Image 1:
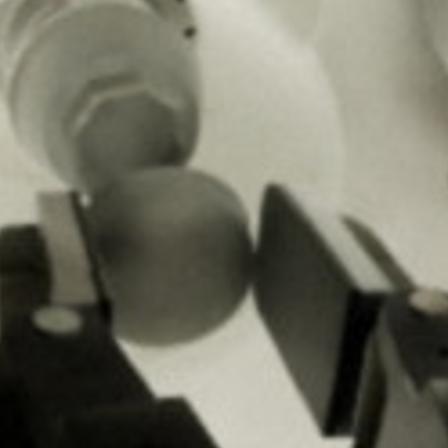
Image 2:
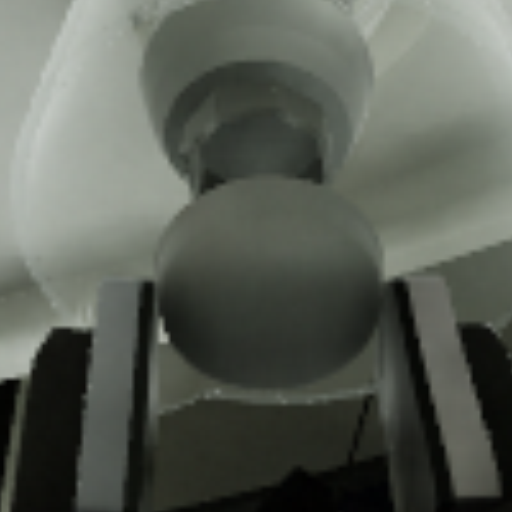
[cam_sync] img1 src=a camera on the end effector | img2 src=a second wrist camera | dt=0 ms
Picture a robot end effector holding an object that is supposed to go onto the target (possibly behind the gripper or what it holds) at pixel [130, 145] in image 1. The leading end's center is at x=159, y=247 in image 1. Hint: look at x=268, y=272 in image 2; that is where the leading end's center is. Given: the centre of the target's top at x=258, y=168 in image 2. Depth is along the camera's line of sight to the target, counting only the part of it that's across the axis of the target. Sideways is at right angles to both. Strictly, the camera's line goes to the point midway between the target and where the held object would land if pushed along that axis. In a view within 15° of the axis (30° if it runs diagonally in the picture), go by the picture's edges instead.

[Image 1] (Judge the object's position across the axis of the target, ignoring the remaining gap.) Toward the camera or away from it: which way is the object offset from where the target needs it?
Away
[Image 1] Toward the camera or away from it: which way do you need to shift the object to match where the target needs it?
Toward
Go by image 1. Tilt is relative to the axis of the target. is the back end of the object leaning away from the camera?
yes
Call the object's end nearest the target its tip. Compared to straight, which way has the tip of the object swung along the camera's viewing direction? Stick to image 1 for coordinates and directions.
Toward the camera
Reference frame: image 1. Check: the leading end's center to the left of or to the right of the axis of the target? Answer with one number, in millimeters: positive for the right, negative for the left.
-2.9
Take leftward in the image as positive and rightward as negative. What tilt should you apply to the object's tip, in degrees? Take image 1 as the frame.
4°
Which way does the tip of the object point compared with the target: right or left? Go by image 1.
Right
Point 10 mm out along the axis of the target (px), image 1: x=141, y=167
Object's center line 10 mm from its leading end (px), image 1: x=171, y=286
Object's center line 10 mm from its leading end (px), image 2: x=272, y=319
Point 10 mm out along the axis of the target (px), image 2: x=259, y=210
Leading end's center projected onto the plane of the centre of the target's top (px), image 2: x=264, y=141
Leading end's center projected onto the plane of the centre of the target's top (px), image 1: x=126, y=173
